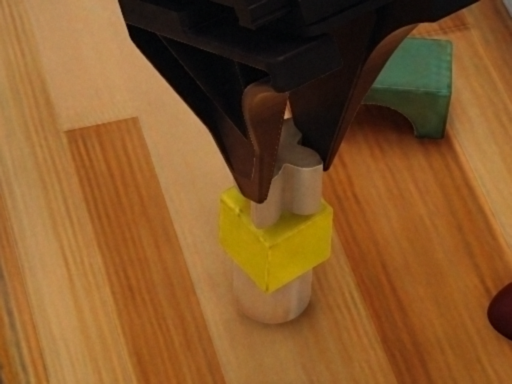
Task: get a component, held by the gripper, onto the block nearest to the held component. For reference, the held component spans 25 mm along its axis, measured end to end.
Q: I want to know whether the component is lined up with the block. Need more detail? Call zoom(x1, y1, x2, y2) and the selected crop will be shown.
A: zoom(170, 140, 350, 320)
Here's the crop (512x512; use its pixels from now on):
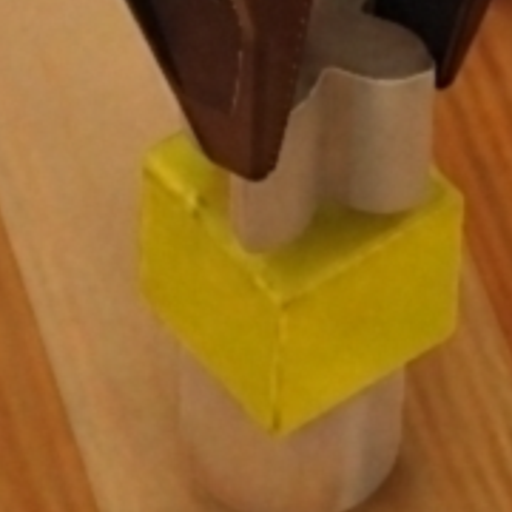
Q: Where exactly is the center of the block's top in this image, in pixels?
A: [303, 171]
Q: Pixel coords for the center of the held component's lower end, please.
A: [303, 159]
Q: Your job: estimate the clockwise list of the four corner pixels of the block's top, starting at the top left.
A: [139, 149], [320, 45], [467, 193], [284, 301]
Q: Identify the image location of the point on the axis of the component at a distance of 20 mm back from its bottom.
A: [305, 52]
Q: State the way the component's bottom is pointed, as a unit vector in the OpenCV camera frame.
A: [-0.01, 0.64, 0.77]
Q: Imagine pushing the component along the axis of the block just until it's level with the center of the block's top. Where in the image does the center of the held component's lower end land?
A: [302, 174]
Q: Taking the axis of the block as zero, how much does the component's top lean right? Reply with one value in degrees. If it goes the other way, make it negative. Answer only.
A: 0
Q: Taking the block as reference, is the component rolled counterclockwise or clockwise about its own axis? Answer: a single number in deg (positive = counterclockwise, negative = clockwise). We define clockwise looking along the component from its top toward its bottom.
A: -16
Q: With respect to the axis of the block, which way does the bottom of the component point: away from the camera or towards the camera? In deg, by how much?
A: 0°
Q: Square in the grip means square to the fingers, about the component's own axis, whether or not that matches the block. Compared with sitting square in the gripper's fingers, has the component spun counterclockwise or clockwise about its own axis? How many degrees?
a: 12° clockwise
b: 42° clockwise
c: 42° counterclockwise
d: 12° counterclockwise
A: a
